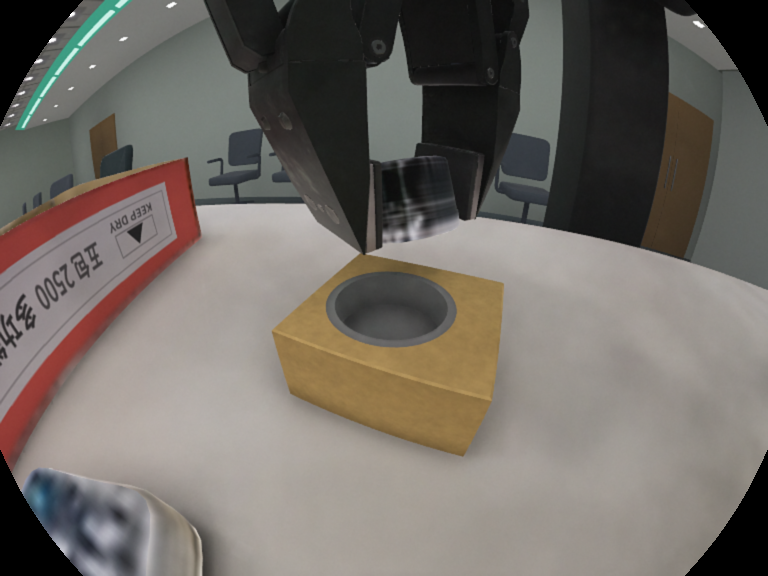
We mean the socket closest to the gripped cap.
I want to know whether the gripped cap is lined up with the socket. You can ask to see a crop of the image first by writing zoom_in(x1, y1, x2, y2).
zoom_in(240, 120, 570, 450)
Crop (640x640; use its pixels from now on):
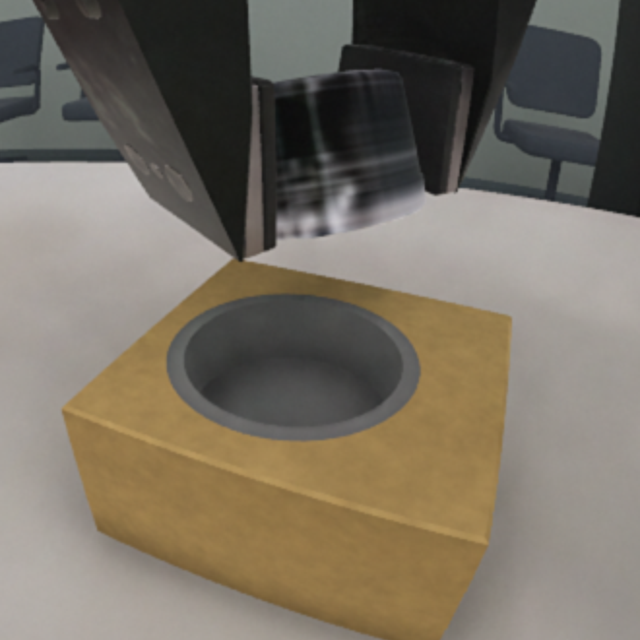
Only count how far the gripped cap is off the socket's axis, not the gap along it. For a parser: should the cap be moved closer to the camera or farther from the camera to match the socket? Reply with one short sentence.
It should be moved closer to the camera.
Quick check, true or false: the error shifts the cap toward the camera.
False
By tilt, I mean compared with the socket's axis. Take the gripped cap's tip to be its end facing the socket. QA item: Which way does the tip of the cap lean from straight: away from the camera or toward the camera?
The tip leans 11° toward the camera.
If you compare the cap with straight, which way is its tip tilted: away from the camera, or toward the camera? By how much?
Toward the camera, 11 degrees
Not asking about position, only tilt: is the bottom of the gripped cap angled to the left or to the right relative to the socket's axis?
right
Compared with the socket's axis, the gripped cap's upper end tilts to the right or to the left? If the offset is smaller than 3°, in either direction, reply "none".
left
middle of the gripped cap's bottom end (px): (322, 216)
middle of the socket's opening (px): (293, 353)
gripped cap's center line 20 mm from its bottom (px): (299, 87)
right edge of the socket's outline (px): (402, 359)
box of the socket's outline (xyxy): [183, 301, 402, 426]
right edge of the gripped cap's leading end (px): (424, 201)
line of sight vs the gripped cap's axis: 81°
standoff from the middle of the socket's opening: 17.8 mm
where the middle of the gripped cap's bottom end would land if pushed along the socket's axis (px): (316, 317)
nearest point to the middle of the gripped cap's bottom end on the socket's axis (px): (298, 243)
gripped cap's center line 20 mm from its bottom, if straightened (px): (329, 86)
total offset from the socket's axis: 11.8 mm
